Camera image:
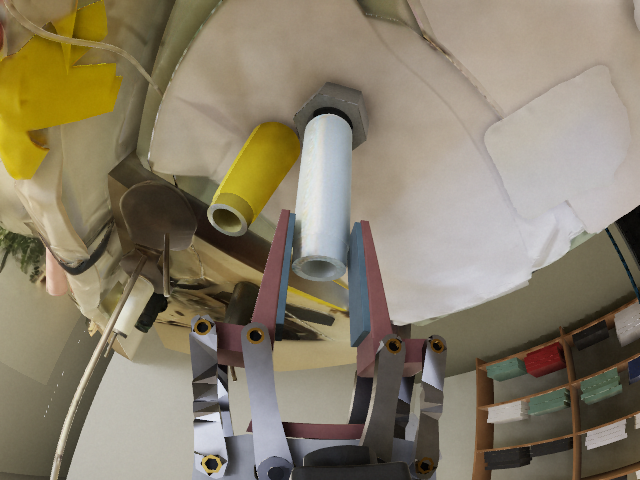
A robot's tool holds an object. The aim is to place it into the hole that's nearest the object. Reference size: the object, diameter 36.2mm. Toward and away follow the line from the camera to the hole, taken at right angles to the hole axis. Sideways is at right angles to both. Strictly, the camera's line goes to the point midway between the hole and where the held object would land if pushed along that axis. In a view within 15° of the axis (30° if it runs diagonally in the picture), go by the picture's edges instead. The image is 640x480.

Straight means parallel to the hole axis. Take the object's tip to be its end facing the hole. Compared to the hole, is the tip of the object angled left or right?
Left.

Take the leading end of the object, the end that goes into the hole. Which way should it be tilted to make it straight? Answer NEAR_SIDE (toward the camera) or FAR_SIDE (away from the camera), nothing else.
FAR_SIDE

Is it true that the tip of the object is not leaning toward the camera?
No
